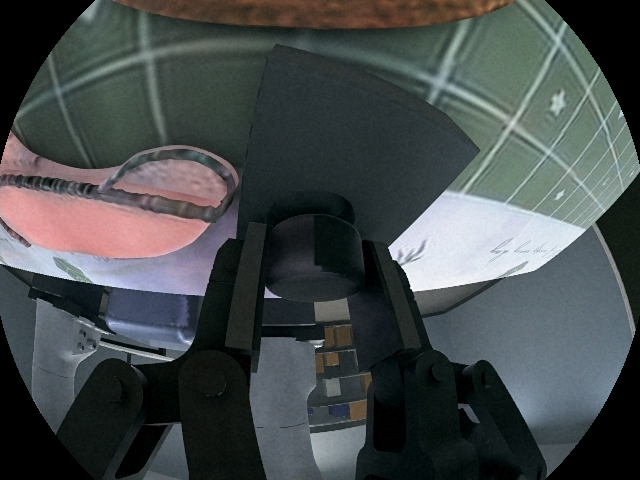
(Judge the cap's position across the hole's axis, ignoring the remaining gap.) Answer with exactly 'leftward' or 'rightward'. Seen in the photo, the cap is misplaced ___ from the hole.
rightward
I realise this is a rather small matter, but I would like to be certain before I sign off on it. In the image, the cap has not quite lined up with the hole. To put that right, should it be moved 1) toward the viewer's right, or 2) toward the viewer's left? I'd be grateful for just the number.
2
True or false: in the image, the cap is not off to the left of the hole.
True
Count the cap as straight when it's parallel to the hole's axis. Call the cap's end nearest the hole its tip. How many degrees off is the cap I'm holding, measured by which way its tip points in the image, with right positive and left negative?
4°
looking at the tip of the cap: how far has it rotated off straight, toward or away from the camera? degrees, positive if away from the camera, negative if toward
-2°
